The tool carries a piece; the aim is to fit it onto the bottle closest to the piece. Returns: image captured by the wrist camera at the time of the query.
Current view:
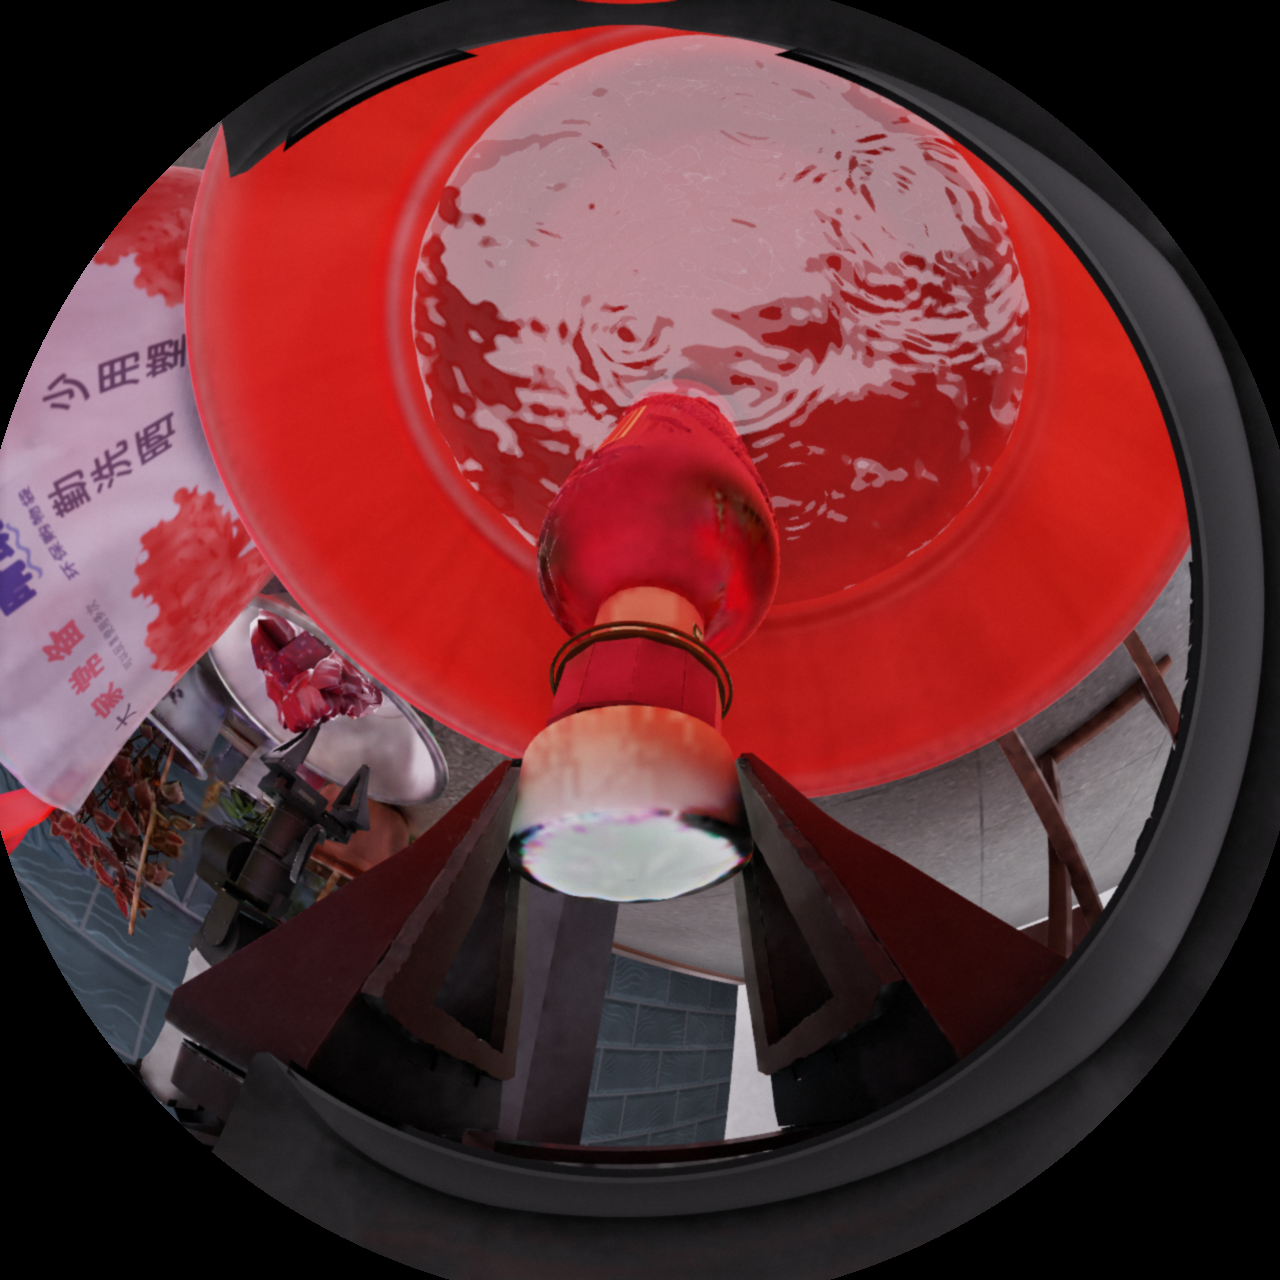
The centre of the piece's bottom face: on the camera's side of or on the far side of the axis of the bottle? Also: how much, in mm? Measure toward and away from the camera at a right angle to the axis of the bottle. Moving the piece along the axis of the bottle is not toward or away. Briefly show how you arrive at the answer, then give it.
Leading end at (628,773), bottle at (629,758)
Gap along the axis ≈ 4.1 mm
Pushed straight on, it lands at (630,758)
Its miss has a component of 0.8 px towards the camera
Scale that way ≈ 2.41 px/mm
Offset = 0.8 / 2.41 = 0.3 mm
So: 0.3 mm to the camera's side

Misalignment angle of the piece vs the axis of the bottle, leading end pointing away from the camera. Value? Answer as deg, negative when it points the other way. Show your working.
Leading end at (628,773)
20 mm back along its center line: (629,858)
If it were straight, that would be at (614,859)
The difference has a component of 2.2 px towards the camera
At about 1.73 px/mm, that's 2.2 / 1.73 = 1.3 mm
Its back end leans asin(1.3 / 20) = 4° that way, so its leading end points away from the camera
So: 4

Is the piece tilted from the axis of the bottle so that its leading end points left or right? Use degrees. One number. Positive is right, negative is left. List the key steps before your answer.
Leading end at (628,773)
20 mm back along its center line: (629,858)
If it were straight, that would be at (614,859)
The difference has a component of 15.1 px right
At about 5.22 px/mm, that's 15.1 / 5.22 = 2.9 mm
Its back end leans asin(2.9 / 20) = 8° that way, so its leading end points left
So: -8

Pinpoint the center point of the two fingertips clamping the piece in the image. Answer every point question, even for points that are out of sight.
(629,781)

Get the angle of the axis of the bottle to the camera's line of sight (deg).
57

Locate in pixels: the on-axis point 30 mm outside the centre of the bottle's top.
(608,887)

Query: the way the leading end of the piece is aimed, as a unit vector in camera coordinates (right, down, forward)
[-0.03, -0.64, 0.77]

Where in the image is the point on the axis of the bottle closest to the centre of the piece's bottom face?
(627,774)

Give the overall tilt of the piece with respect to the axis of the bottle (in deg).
9
